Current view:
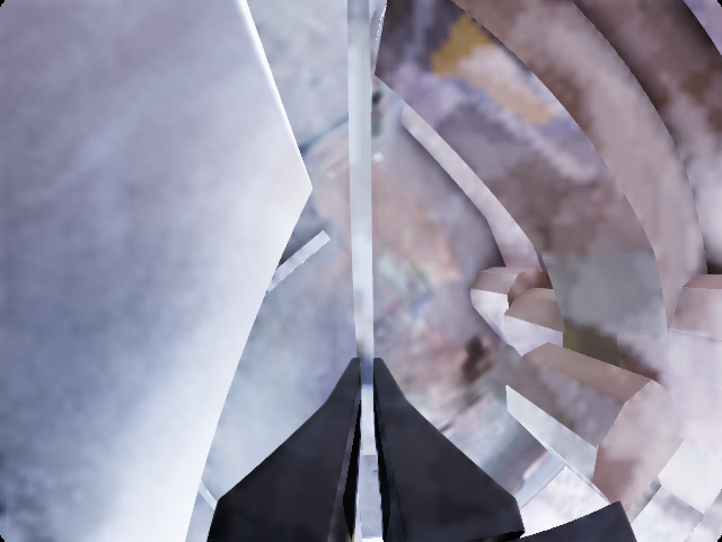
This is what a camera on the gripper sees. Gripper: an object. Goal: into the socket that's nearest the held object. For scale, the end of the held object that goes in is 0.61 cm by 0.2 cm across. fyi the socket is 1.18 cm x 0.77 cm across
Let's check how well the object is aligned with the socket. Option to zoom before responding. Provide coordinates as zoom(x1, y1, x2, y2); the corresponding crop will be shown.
zoom(310, 410, 430, 530)
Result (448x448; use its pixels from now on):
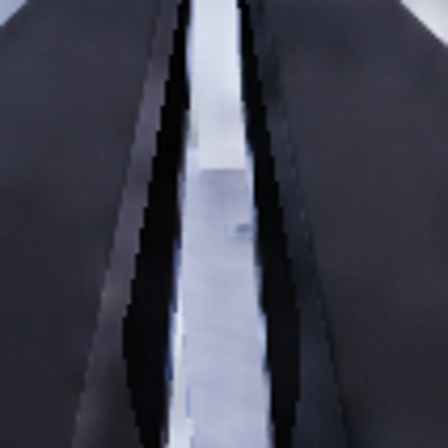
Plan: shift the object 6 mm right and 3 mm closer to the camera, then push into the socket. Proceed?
No. Tilt the object's rear end 3° closer to the camera, pivoting on its leading end. Turn it 5° counterclockwise, as seen from its rear end. Then make that move, and slide it straight in.
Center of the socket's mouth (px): x=270, y=209
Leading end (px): x=223, y=162
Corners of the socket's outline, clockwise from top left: x=223, y=189, x=310, y=181, x=318, y=228, x=228, y=237
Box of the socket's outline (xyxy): [223, 181, 318, 237]
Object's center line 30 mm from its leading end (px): x=221, y=18
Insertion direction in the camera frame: [0.02, 0.90, 0.43]
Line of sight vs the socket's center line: 28°
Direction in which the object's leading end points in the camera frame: [0.03, 0.92, 0.39]
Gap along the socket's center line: 8 mm
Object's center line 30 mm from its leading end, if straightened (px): x=223, y=27
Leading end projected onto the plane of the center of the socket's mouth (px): x=223, y=192
